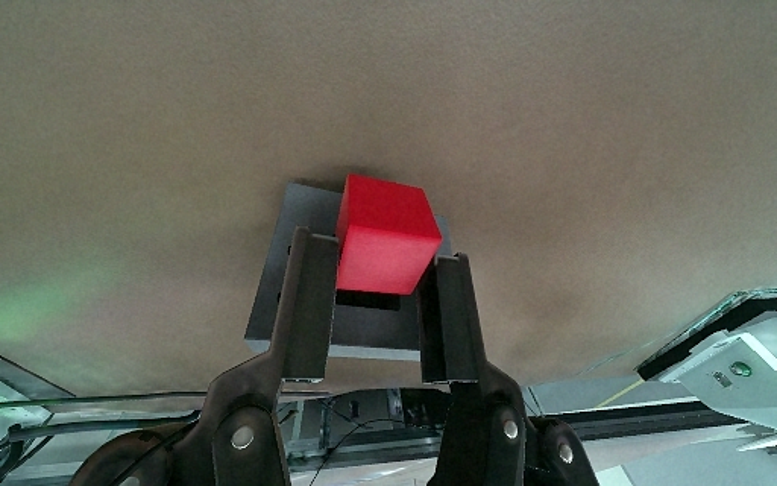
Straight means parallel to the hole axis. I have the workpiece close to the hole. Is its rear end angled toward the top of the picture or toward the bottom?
Top

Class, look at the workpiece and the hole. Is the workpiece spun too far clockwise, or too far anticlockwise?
anticlockwise

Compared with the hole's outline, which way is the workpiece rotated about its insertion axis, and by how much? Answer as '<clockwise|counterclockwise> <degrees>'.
counterclockwise 2
